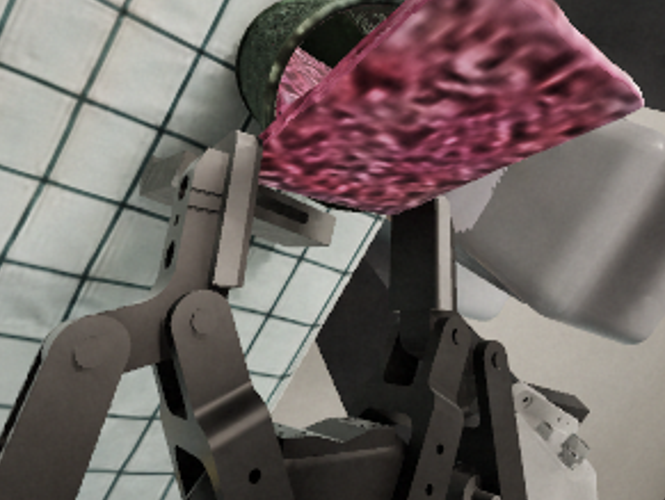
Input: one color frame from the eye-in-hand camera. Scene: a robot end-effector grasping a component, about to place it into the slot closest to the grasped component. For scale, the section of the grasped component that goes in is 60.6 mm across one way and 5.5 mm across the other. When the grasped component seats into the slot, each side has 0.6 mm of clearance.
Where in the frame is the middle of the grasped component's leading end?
(318, 194)
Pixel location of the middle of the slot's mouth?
(259, 199)
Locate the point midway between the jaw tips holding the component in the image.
(339, 182)
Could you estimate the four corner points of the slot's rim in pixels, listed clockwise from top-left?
(205, 169), (309, 213), (306, 225), (200, 182)
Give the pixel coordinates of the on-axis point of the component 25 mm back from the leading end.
(364, 166)
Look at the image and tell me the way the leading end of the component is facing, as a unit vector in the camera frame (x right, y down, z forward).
[-0.63, 0.34, 0.70]
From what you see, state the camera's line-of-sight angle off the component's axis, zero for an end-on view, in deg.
37
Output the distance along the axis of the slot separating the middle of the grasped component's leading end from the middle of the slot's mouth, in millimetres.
87
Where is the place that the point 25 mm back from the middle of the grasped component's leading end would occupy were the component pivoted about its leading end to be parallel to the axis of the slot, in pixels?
(371, 185)
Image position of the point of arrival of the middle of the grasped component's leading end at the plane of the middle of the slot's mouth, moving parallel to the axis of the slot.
(203, 212)
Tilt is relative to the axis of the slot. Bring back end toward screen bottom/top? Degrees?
Toward screen bottom, 13°
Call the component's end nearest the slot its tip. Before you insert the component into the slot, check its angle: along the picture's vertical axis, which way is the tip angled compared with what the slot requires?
Down
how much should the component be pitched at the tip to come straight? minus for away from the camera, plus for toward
+2°
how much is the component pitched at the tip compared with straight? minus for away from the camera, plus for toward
-2°
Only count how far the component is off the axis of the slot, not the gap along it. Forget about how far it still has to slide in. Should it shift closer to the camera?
No
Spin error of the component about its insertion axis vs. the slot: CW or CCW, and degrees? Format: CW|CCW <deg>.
CCW 7
